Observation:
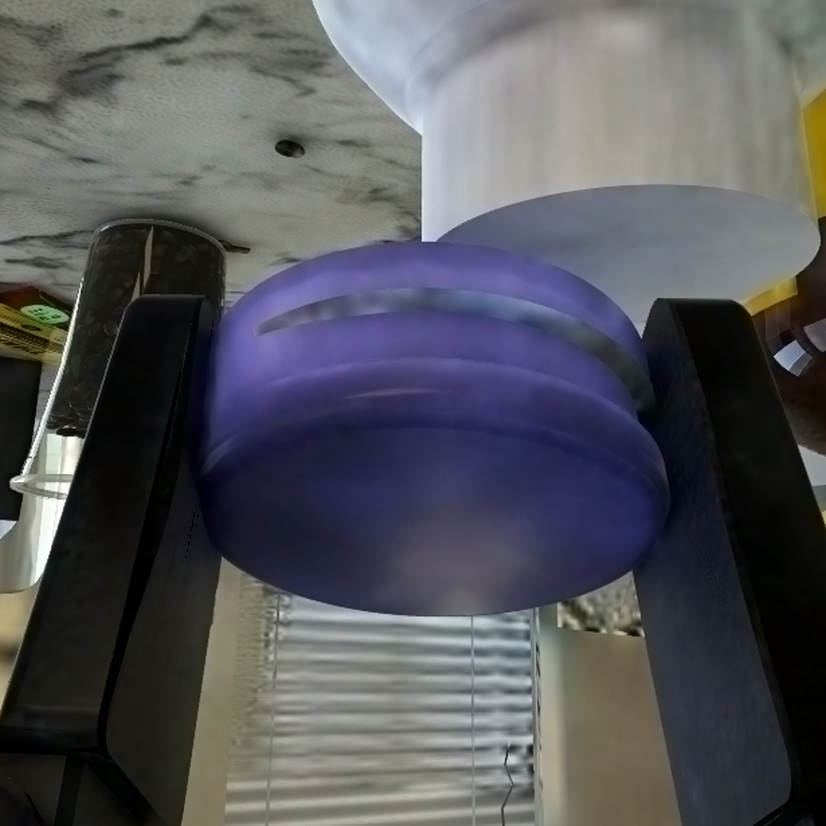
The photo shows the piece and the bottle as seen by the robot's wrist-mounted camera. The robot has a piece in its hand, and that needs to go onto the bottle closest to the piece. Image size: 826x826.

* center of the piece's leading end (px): (421, 384)
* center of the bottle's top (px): (608, 269)
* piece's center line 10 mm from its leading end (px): (422, 483)
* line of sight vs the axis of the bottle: 69.1°
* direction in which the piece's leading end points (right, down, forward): [0.07, -0.80, 0.60]
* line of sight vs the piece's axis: 56.7°
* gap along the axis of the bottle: 11.6 mm
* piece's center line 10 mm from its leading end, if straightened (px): (420, 495)
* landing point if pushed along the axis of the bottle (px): (422, 267)
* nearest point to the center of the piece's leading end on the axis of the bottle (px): (615, 389)
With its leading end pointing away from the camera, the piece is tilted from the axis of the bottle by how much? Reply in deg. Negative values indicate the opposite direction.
19.1
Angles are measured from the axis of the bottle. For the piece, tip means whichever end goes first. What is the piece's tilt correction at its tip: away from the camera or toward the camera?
The tip needs 19.1° toward the camera.
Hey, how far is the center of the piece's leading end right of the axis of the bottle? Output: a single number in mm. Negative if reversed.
-17.1
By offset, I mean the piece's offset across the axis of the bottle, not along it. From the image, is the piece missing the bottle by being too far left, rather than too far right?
Yes
